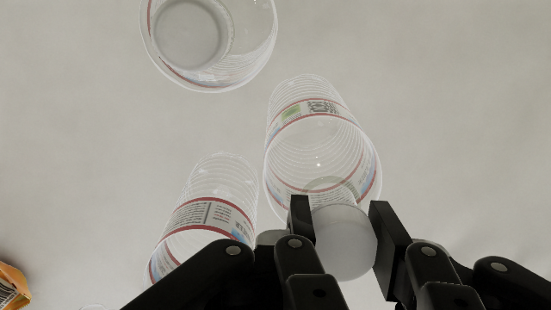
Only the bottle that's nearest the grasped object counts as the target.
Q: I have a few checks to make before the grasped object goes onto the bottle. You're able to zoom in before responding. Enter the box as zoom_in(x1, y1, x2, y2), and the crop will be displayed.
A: zoom_in(230, 140, 390, 300)
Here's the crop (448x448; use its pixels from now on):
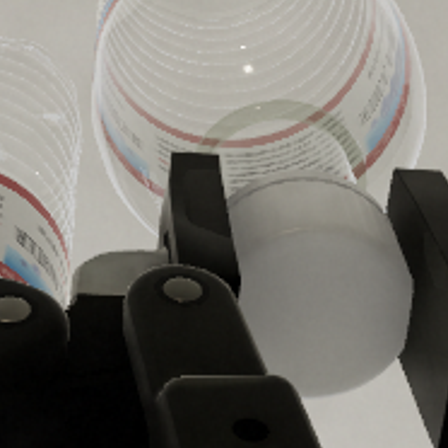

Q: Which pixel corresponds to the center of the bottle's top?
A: [277, 186]

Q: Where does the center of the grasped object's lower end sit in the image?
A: [297, 258]

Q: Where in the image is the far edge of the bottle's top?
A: [297, 262]

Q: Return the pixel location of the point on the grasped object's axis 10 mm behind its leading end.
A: [308, 297]

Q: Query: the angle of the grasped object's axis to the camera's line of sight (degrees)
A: 32°

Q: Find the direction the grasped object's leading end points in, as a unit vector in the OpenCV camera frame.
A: [-0.01, -0.34, 0.94]

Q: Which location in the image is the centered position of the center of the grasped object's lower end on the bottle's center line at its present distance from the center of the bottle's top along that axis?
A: [299, 269]

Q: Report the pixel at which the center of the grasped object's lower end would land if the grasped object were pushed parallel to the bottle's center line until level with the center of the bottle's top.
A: [275, 176]

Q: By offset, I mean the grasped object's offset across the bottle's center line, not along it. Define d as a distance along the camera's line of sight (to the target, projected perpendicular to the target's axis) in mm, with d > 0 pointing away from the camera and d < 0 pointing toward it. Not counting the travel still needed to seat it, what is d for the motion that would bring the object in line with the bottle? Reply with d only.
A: 2

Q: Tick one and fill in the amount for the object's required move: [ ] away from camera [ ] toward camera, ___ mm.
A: Away from camera, 2 mm

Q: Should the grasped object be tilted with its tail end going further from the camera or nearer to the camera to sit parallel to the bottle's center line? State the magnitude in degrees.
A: Further, 1°

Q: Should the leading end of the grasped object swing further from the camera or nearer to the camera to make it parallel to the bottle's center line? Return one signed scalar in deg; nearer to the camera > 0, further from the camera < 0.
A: 1
